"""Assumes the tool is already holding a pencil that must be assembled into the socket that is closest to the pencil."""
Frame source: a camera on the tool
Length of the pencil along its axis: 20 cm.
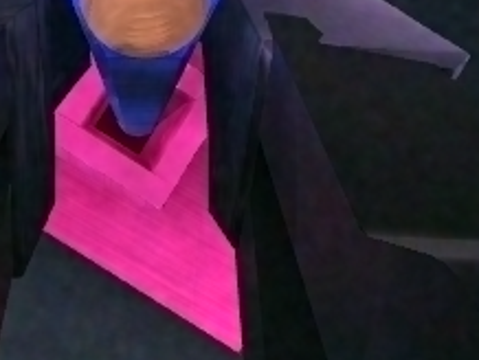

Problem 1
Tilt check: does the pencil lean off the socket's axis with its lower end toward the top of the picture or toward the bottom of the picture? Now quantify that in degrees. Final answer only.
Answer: up, 1°
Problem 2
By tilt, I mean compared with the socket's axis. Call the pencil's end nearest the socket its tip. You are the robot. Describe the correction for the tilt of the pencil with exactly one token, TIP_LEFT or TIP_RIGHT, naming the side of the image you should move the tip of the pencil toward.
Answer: TIP_LEFT
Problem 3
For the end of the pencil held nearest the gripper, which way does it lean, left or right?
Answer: left
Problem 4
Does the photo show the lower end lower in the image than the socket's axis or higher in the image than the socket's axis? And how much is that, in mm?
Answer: lower, 1 mm
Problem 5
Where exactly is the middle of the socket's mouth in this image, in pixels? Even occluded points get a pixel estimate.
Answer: [138, 113]
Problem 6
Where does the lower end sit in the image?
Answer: [138, 114]
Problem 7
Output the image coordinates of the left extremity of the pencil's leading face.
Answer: [116, 114]
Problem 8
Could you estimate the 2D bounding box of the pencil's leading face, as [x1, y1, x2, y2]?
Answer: [116, 93, 160, 136]
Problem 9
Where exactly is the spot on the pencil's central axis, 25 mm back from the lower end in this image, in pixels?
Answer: [138, 109]
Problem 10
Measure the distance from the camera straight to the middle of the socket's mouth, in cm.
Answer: 26.6 cm
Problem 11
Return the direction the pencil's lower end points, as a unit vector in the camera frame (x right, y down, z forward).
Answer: [-0.04, 0.14, 0.99]
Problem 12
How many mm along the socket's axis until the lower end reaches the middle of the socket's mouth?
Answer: Unclear when looking along the axis: probably 0 to 16 mm. A side view would settle it.
